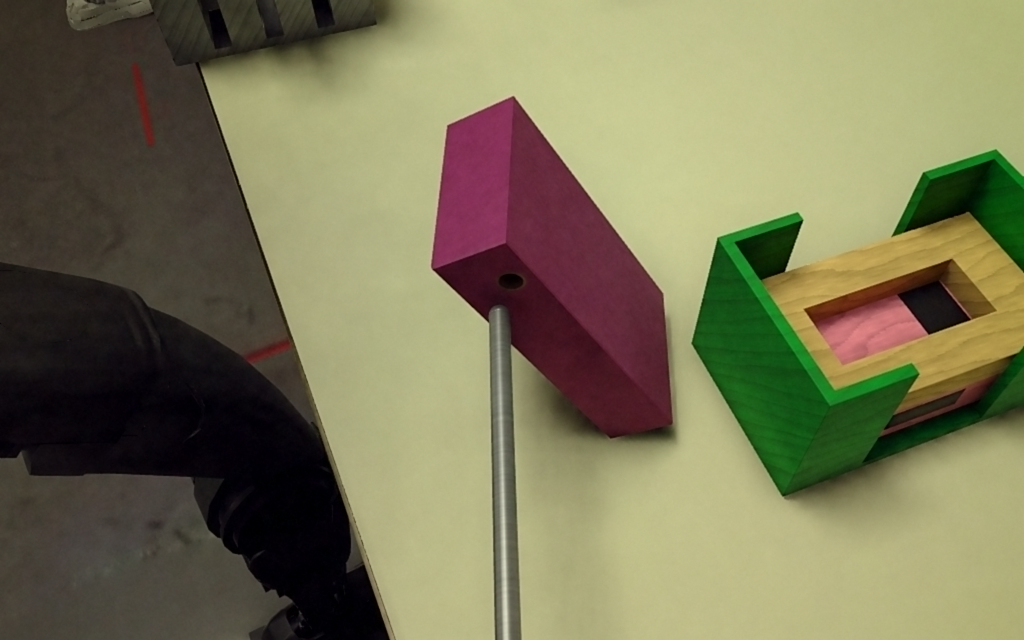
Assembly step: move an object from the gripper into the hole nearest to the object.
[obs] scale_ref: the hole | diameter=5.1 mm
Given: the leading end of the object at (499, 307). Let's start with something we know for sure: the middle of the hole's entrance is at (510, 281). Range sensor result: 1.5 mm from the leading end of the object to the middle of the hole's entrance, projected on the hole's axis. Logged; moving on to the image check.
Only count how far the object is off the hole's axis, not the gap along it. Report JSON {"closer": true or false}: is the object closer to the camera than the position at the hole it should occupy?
{"closer": false}
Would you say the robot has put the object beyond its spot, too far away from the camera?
Yes
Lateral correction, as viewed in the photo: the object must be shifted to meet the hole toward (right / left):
Right
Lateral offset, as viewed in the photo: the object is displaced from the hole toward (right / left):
Left
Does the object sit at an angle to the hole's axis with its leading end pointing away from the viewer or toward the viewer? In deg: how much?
away, 2 degrees
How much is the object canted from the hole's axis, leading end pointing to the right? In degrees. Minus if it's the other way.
-4
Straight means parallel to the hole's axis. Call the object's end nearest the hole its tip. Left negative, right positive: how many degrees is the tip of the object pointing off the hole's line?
-4°
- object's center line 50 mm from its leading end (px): (505, 532)
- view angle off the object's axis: 52 degrees
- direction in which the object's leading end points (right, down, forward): [-0.03, -0.79, 0.61]
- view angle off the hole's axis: 52 degrees
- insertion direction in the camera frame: [0.04, -0.82, 0.58]
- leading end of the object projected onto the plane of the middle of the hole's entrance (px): (499, 301)
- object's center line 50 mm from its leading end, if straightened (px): (486, 536)
